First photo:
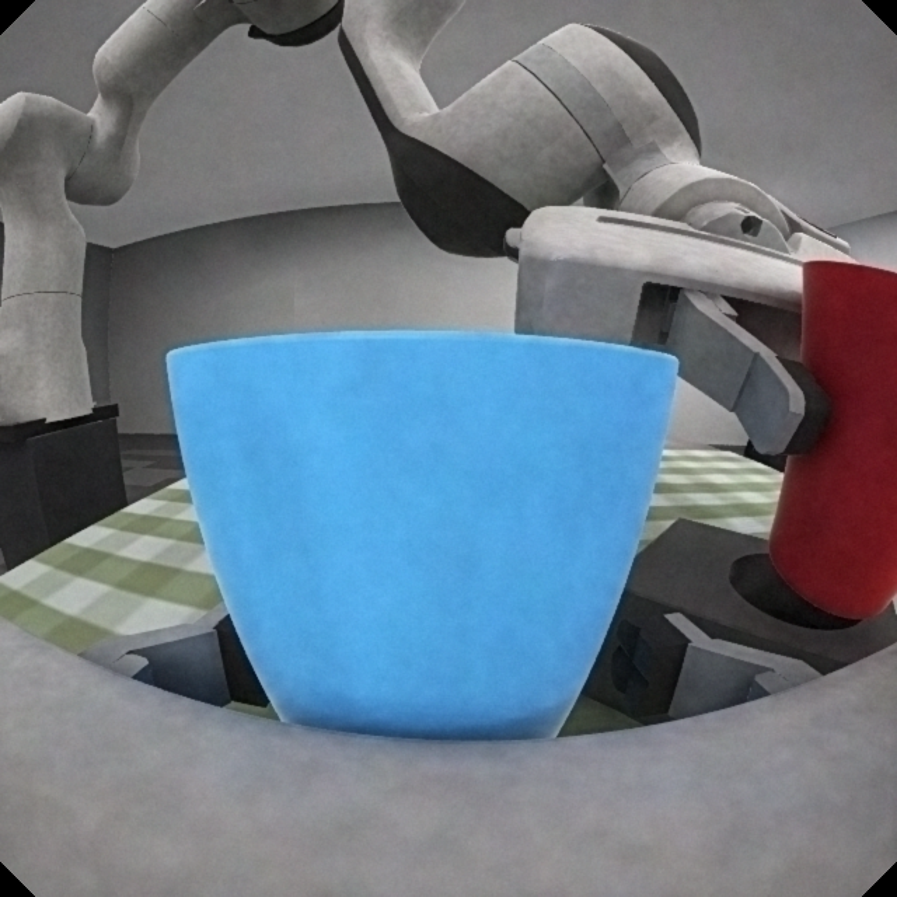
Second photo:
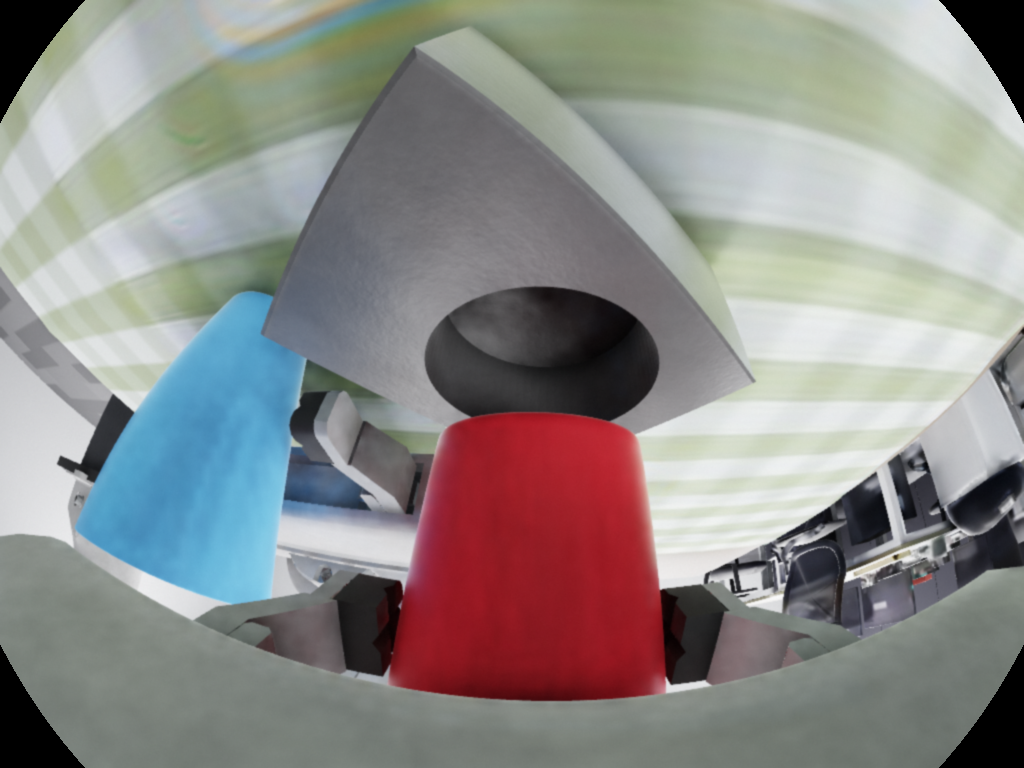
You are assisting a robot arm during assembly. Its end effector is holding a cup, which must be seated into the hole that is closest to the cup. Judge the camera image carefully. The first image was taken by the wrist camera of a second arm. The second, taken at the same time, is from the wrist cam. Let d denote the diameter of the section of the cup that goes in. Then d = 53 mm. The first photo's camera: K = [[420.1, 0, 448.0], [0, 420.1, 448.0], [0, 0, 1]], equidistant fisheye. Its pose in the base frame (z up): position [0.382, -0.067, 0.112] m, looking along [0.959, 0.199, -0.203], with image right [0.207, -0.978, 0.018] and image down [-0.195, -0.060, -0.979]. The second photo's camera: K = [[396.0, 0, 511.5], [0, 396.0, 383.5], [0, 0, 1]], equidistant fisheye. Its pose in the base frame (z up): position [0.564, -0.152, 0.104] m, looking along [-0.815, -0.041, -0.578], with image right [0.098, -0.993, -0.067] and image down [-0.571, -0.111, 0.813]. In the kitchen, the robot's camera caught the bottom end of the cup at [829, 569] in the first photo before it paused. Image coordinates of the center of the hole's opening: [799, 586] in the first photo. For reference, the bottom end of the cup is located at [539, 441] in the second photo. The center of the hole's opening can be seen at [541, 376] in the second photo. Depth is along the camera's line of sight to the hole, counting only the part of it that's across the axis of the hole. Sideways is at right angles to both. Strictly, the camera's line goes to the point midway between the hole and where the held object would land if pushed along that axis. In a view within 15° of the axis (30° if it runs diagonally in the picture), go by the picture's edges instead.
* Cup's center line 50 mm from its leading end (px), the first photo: [890, 412]
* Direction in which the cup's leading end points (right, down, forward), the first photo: [-0.01, 0.91, 0.41]
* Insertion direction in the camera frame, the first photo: [-0.02, 0.98, 0.20]
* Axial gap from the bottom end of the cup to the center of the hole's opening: 11.1 mm
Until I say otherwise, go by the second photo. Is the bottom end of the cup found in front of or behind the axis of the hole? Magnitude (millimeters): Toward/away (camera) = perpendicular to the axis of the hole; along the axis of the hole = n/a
Behind, 10.6 mm
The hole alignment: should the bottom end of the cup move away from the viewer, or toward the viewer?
Toward
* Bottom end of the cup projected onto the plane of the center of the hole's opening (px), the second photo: [540, 402]
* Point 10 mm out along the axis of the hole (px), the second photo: [540, 414]
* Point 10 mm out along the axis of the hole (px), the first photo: [808, 558]
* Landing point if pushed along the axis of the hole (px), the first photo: [818, 601]
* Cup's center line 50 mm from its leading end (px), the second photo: [529, 652]
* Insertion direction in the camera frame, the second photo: [0.07, -0.81, 0.58]
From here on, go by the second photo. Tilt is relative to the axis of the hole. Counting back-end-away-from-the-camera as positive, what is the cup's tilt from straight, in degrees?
13 degrees
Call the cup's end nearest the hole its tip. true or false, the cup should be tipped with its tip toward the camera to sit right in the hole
false
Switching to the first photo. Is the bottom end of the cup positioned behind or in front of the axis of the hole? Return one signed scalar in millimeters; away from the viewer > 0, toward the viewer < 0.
-6.7
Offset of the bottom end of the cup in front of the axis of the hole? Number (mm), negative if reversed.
6.7
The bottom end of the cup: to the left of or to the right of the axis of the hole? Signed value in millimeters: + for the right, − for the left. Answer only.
8.3
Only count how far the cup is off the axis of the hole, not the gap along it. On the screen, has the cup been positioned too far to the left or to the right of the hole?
It has been positioned too far to the right.
